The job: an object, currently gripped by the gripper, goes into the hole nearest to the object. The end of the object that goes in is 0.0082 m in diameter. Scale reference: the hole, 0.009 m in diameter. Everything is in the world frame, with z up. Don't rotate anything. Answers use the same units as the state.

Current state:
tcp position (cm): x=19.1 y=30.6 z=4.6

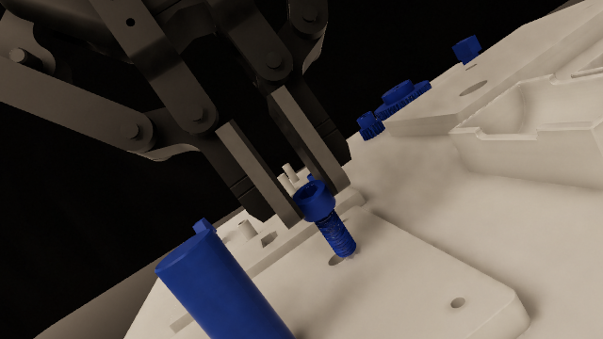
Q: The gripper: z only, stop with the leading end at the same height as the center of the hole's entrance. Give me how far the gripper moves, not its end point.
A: x=0.0 y=0.0 z=-0.2
